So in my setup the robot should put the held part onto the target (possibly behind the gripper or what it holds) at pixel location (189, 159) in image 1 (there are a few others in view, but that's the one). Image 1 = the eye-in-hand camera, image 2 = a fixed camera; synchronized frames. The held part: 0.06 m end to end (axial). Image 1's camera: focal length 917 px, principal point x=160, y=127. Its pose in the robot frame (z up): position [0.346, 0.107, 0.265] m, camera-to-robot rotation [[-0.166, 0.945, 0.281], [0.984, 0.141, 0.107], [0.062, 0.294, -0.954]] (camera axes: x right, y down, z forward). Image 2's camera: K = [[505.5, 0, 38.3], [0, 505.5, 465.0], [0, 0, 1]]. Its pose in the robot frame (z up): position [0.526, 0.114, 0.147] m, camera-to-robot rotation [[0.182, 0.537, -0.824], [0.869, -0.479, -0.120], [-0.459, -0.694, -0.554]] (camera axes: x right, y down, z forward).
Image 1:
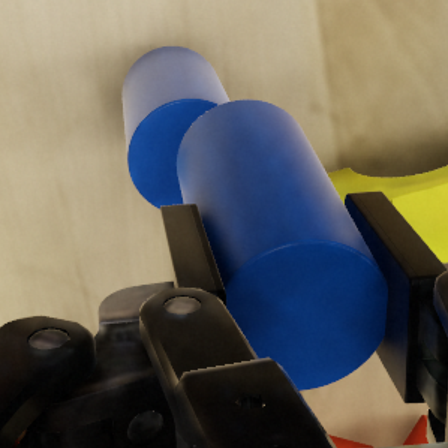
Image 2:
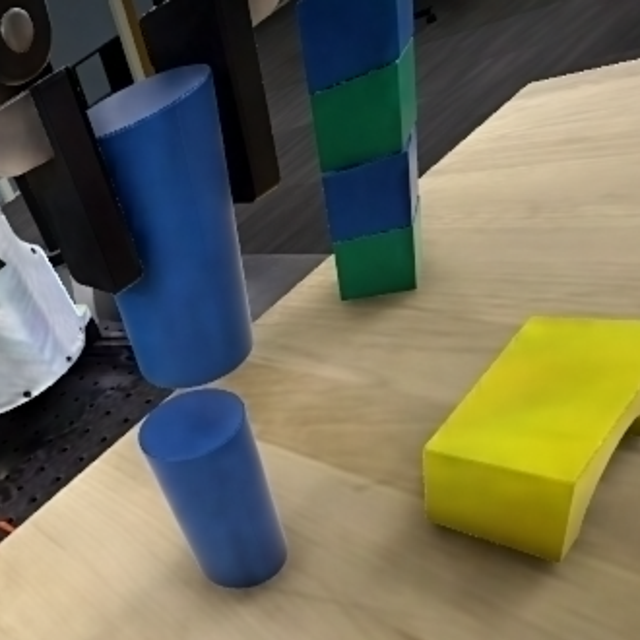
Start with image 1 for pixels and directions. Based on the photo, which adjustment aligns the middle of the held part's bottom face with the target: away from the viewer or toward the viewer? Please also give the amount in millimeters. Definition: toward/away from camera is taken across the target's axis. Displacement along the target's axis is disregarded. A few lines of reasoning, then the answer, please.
Image 1: leading end at x=242, y=160, target at x=189, y=159
Image 2: leading end at x=194, y=352, target at x=188, y=421
Let g be the gap along the axis, d the offset away from image 1's camera, and s the offset to the right in image 1
s ≈ 11.3 mm
In image 1 it looks 3.4 mm out along the axis: 0.34 g + 0.94 d - 0.07 s = 3.4
In image 2 it looks 16.6 mm out along the axis: 0.8 g - 0.45 d + 0.4 s = 16.6
Solving: g = 14.6 mm, d = -0.8 mm
Final answer: 0.8 mm away

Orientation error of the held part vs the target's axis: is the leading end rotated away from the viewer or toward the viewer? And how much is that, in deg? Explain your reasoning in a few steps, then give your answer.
If it were straight, the held part would be seen about 21° from end-on
It's seen about 28° from end-on
Its rear end leans 28 - 21 = 7° away from the viewer, so its leading end points toward the viewer
Final answer: 7° toward

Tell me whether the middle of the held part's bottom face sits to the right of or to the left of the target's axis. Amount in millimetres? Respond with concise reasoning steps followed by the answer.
Leading end at x=242, y=160, target at x=189, y=159
Gap along the axis ≈ 14.7 mm
Pushed straight on, it lands at x=233, y=139
Its miss has a component of 47.7 px to the right
Scale that way ≈ 4.24 px/mm
Offset = 47.7 / 4.24 = 11.2 mm
Final answer: 11.2 mm right
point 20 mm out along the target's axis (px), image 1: x=198, y=189
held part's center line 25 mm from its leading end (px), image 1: x=263, y=215
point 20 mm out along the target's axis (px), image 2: x=165, y=362
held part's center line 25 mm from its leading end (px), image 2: x=172, y=267
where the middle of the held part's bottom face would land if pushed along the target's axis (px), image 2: x=209, y=395

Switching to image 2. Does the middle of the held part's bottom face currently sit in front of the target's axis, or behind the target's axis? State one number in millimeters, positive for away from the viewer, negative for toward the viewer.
8.4

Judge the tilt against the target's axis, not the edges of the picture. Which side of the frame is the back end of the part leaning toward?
Right

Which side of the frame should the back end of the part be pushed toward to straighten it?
Left
